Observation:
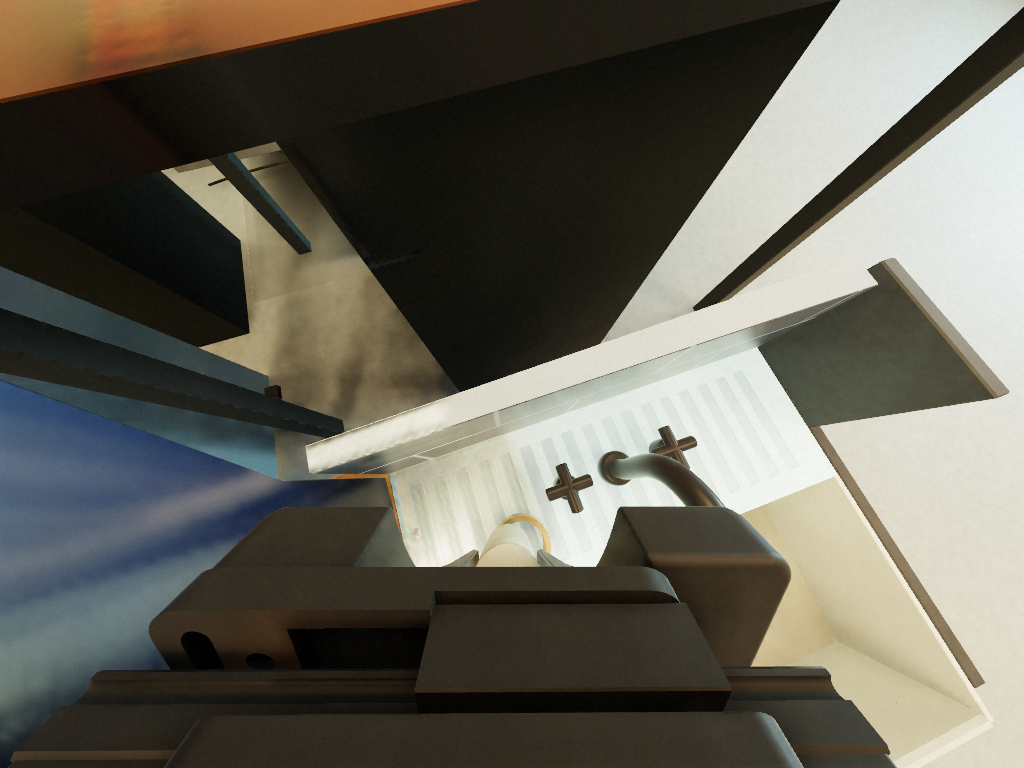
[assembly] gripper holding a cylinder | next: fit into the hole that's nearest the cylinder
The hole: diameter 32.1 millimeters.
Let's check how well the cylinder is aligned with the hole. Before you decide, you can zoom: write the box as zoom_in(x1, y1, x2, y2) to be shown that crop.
zoom_in(430, 460, 570, 600)
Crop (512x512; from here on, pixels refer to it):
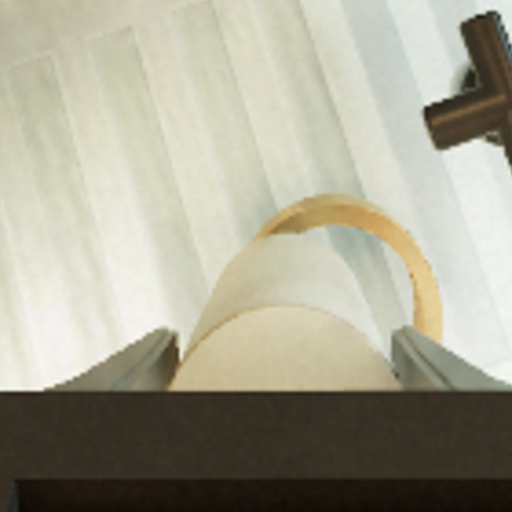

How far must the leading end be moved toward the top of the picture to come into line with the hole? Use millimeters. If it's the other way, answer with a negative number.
-0.7

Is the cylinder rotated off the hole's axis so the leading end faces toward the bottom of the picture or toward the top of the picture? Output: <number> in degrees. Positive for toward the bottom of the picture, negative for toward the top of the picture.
3

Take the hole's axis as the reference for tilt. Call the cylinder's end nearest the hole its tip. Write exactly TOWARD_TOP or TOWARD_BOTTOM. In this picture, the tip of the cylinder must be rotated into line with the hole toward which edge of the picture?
TOWARD_TOP
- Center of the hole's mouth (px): [337, 318]
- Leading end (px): [286, 318]
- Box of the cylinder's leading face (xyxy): [208, 232, 364, 409]
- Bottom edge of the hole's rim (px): [338, 416]
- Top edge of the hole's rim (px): [336, 224]

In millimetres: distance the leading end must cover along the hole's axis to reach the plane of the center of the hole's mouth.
Can't tell exactly from nearly end-on: about 0 to 16 mm. A side view would settle it.
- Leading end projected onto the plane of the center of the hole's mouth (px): [286, 314]
